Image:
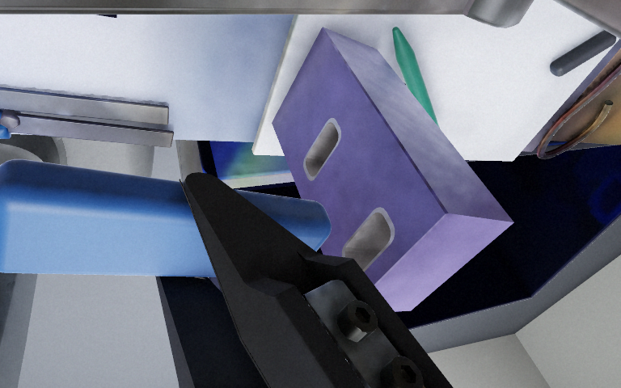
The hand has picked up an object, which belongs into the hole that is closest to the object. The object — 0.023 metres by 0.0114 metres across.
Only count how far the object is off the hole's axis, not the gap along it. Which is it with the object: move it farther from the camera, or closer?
Move it farther from the camera, 15 mm.

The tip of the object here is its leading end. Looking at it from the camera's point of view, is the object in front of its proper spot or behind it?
front
